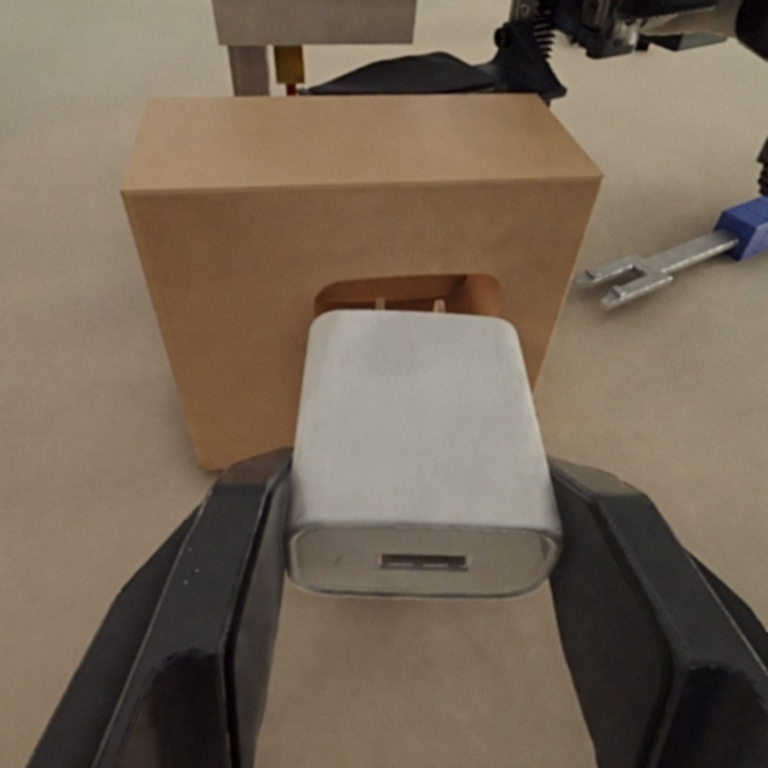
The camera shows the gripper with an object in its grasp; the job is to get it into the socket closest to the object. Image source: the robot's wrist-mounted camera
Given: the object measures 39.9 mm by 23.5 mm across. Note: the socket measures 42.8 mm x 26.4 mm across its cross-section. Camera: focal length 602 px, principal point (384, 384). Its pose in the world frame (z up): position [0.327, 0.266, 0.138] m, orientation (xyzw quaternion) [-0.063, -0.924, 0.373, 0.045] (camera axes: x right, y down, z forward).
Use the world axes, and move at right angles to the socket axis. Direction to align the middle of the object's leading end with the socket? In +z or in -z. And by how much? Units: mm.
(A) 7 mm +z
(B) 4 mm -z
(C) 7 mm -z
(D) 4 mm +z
C
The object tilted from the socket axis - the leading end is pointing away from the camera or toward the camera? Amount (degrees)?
2.3° away
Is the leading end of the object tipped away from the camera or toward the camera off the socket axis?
Away
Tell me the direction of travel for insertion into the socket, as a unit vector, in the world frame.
[0.00, -1.00, 0.00]
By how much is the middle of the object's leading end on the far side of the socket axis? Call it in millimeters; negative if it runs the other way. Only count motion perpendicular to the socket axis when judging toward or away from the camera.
-7
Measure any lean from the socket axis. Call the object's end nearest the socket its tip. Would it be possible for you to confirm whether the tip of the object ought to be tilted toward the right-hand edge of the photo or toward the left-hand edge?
It ought to be tilted toward the left-hand edge.
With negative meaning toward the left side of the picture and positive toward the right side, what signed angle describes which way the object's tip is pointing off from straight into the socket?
+8.3°
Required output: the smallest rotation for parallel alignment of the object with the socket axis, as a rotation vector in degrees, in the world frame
[0, 0, 9]
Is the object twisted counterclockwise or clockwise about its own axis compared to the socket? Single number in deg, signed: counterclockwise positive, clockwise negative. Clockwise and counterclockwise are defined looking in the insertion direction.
-0.7
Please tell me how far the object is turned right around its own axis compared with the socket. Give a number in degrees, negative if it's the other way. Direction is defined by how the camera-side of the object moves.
+0.7
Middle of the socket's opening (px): (407, 322)
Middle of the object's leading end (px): (408, 305)
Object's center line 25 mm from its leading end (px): (412, 389)
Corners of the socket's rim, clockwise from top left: (311, 280), (508, 270), (488, 358), (316, 370)
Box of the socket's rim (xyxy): [311, 270, 508, 370]
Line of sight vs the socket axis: 41.7°
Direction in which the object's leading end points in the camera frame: [0.00, -0.72, 0.70]
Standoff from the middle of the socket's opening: 3 mm
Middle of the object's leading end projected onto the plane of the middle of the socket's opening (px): (406, 297)
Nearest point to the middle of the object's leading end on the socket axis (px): (410, 330)
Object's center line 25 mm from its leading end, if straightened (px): (432, 388)
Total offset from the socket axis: 7 mm
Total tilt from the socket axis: 8.6°
